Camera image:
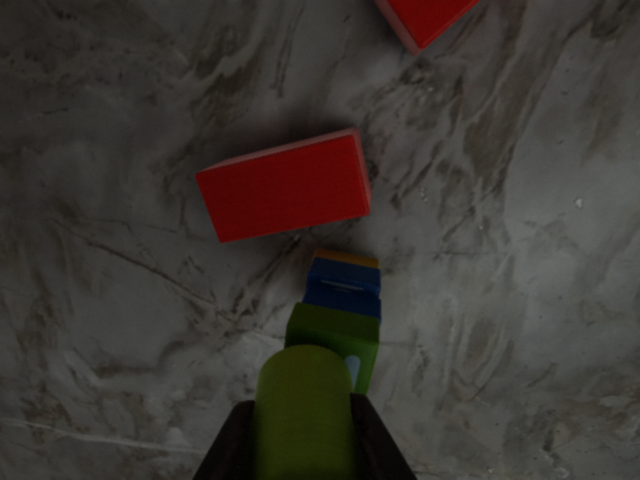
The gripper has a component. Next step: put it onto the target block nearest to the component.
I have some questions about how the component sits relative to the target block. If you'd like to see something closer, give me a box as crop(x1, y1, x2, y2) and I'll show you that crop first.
crop(230, 250, 460, 480)
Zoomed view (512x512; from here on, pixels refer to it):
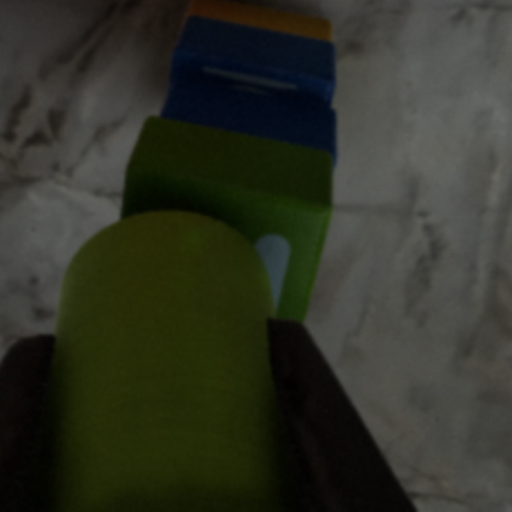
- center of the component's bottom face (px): (166, 291)
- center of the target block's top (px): (213, 268)
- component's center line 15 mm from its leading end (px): (167, 384)
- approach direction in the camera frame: [0.15, -0.38, 0.91]
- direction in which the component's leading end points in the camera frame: [-0.05, -0.37, 0.93]
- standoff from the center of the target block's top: 5 mm
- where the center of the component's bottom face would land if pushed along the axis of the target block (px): (173, 264)
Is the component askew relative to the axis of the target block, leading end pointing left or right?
left
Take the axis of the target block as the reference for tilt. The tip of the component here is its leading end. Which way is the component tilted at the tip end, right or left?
Left
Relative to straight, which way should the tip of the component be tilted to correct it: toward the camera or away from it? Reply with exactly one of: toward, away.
toward
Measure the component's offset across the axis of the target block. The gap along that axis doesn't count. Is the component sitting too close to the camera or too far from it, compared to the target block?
Too far
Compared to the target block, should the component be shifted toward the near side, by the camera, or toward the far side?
Toward the near side, 1 mm.
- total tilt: 12 degrees
